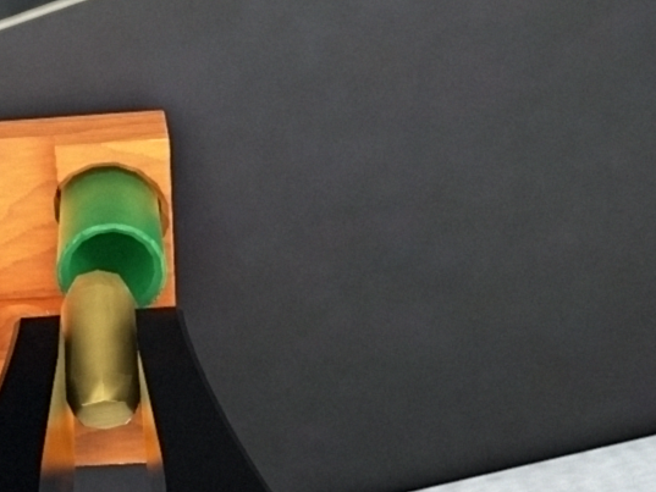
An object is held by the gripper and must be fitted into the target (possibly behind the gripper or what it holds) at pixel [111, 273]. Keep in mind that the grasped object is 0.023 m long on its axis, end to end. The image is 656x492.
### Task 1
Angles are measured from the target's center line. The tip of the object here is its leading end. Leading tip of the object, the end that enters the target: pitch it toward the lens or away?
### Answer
Away
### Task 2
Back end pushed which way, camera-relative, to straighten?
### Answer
Toward the camera.
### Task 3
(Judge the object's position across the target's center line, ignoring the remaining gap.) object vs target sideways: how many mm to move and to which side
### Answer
2 mm, right
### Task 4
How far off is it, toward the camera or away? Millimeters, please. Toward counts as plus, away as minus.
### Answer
+2 mm
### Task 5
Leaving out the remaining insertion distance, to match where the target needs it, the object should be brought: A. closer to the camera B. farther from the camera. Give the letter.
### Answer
B
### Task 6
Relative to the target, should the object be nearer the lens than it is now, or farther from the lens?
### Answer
Farther
